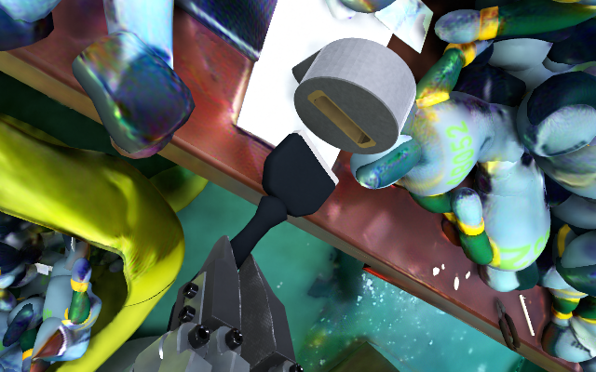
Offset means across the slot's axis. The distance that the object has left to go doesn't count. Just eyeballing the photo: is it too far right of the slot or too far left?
It's too far left.
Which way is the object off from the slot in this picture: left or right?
left
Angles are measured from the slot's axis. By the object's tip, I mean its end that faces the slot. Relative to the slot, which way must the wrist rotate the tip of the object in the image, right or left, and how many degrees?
Left, 12 degrees
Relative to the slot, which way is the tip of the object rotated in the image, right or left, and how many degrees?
Right, 12 degrees
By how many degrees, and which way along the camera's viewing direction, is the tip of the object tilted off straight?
2° away from the camera
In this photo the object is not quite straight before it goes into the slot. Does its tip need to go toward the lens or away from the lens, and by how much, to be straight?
Toward the lens, 2°
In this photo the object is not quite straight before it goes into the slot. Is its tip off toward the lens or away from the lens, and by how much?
Away from the lens, 2°
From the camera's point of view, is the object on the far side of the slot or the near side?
The near side
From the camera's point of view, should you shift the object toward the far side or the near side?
The far side
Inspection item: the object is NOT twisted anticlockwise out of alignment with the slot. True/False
True
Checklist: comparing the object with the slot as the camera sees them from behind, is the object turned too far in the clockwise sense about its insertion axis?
Yes
